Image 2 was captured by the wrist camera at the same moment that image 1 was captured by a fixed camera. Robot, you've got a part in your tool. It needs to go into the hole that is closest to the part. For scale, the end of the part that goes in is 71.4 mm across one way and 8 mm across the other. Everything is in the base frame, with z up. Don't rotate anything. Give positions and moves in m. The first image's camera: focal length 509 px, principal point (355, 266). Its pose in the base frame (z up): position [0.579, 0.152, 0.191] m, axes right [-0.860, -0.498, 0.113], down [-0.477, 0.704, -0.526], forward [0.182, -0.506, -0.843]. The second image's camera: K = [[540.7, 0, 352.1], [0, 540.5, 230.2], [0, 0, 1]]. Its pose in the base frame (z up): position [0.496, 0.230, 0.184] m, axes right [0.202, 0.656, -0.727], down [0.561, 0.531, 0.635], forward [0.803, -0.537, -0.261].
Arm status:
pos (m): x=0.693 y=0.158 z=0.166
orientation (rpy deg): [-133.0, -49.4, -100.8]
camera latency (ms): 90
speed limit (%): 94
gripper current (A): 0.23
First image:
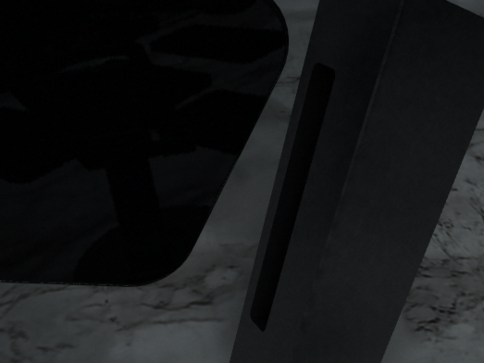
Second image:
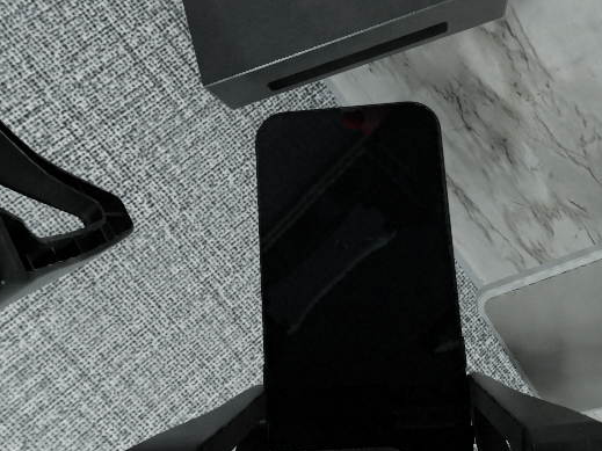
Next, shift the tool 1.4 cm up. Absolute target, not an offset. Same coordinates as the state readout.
x=0.693 y=0.158 z=0.180
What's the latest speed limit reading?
94%
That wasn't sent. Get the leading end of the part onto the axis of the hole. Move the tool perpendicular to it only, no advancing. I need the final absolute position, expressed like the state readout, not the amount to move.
x=0.688 y=0.165 z=0.159
